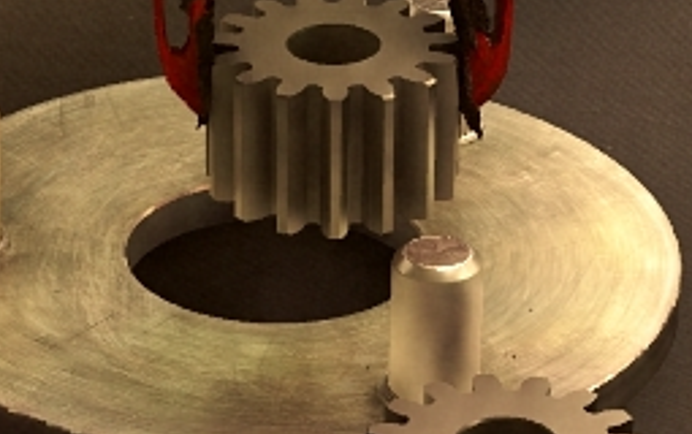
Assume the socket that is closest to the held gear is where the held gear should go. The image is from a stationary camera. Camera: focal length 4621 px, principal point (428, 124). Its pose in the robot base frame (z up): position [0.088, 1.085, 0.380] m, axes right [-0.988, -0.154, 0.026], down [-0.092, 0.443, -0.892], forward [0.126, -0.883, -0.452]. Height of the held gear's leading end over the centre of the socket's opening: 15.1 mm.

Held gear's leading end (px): (332, 179)
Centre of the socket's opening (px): (275, 248)
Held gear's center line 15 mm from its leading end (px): (333, 99)
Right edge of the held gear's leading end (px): (460, 180)
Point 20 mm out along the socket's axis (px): (276, 143)
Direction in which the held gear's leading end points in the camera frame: [-0.01, 0.89, 0.45]
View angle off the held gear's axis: 62 degrees
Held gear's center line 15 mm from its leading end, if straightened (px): (334, 99)
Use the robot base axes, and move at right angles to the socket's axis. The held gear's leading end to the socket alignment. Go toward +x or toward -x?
+x
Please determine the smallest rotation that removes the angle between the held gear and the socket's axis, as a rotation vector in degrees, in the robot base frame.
[0, -1, 0]
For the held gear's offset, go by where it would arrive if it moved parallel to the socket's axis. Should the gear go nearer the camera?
No
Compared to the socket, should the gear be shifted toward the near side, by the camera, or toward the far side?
Toward the far side, 3.4 mm.
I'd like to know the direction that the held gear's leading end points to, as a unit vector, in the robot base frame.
[-0.01, 0.00, -1.00]
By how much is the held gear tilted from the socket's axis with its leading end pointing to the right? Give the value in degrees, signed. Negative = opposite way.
+1
